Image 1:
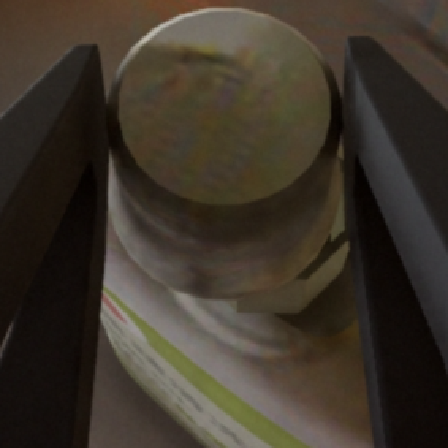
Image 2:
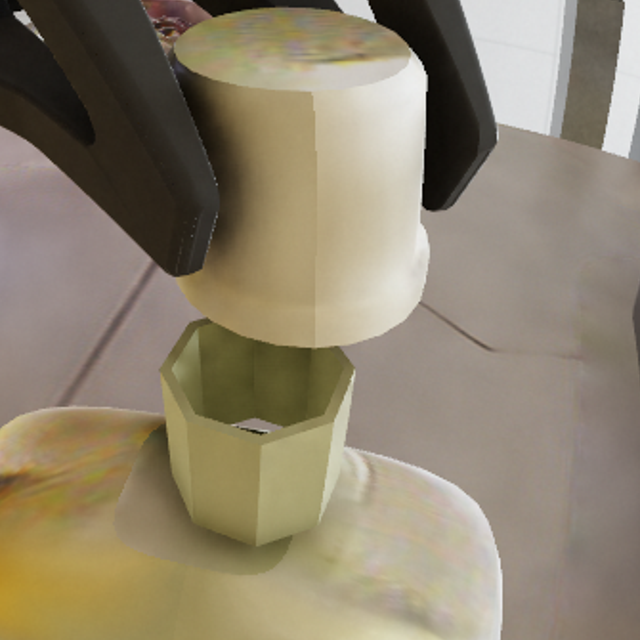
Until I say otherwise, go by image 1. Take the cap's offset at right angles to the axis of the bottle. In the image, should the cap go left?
No

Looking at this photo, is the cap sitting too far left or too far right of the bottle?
It's sitting too far left.

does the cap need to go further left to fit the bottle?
no

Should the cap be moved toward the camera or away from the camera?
away from the camera
